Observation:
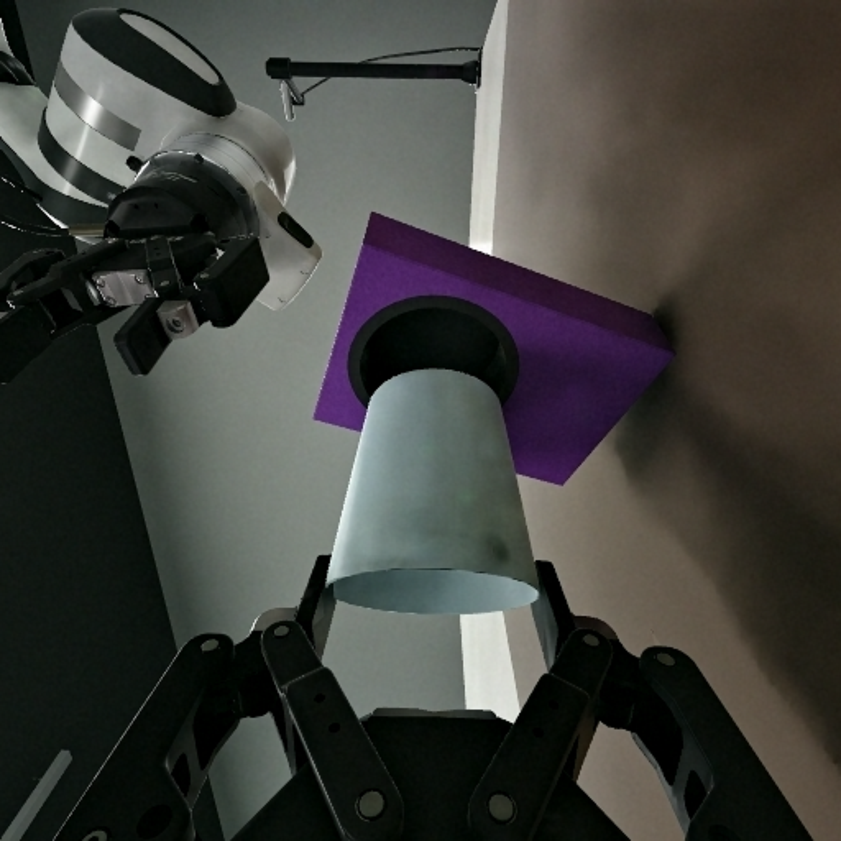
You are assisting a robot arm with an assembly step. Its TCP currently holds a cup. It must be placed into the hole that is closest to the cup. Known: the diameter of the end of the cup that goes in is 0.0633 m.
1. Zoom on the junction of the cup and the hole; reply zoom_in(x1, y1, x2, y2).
zoom_in(240, 170, 650, 580)
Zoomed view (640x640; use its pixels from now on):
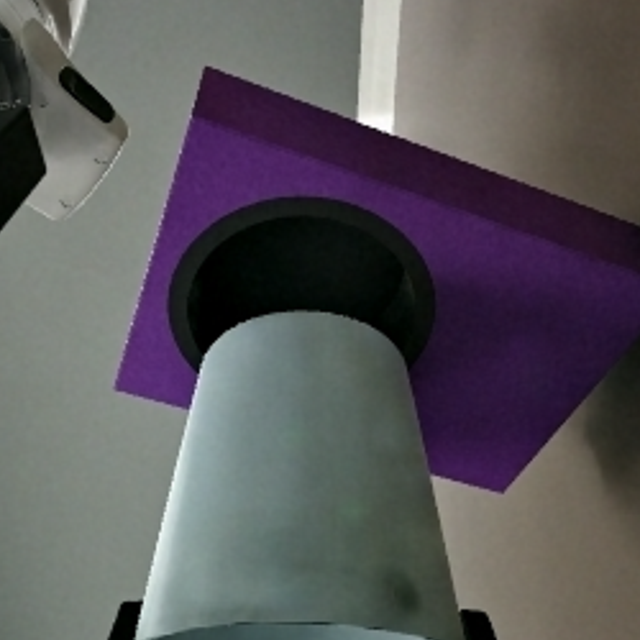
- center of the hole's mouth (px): [300, 317]
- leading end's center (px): [304, 363]
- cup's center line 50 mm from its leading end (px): [301, 529]
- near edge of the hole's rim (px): [300, 215]
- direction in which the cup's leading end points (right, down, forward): [0.03, -0.85, 0.52]
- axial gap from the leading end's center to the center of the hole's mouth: 6.8 mm
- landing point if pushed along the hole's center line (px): [304, 348]
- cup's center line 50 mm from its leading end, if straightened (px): [304, 499]
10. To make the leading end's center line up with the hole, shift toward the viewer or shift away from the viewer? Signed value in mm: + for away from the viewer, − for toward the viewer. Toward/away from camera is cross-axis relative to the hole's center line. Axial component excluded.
-11.3
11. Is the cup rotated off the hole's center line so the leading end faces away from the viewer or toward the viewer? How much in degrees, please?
toward, 16°
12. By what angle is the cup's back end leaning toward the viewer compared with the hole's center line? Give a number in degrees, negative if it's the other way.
-16
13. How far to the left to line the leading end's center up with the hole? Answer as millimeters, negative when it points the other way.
+0.9
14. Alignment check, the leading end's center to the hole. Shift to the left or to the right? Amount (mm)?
left, 0.9 mm
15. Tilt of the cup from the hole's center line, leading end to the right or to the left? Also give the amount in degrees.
right, 1°
